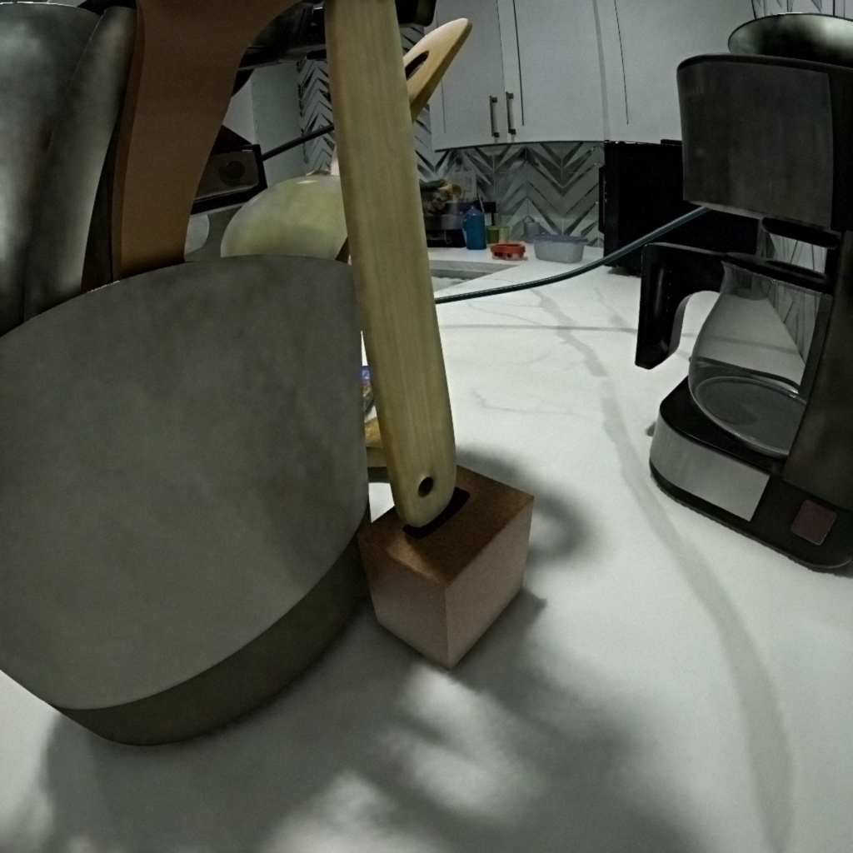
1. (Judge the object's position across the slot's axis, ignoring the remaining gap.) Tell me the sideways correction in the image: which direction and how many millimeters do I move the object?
Right, 3 mm
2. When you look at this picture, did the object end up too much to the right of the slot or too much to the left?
left
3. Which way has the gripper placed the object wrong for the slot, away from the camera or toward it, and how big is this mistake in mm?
Toward the camera, 2 mm.
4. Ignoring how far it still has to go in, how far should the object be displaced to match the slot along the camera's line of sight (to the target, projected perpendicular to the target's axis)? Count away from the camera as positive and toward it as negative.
+2 mm
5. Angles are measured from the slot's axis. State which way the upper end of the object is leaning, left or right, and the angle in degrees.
Left, 2 degrees
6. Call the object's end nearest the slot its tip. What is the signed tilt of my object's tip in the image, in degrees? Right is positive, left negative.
2°
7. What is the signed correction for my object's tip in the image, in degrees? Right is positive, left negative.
-2°
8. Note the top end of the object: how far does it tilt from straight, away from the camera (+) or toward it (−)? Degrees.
-3°
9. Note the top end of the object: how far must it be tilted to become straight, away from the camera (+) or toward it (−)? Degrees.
3°
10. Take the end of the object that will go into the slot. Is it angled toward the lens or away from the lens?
Away from the lens
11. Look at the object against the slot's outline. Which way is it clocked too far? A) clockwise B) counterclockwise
A
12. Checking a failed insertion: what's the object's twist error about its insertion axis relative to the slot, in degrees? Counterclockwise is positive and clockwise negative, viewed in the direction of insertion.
-3°
